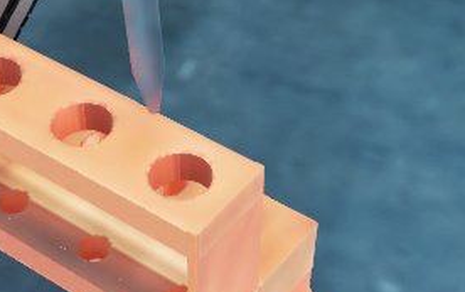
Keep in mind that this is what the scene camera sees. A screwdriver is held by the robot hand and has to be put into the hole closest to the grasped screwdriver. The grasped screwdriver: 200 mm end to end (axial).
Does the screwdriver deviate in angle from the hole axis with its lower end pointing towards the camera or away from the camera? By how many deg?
2° towards

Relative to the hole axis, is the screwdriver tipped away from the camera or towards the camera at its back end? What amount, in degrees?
2° away

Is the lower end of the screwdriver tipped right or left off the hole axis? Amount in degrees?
3° right

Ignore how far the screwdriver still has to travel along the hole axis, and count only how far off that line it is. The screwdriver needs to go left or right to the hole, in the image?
Right
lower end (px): (153, 110)
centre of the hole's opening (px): (180, 175)
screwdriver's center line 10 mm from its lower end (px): (148, 65)
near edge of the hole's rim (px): (181, 198)
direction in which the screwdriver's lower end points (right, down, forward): [0.12, 0.58, 0.80]
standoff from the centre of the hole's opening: 16 mm
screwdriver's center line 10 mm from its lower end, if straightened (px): (151, 66)
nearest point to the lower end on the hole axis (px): (178, 109)
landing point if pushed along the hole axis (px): (157, 176)
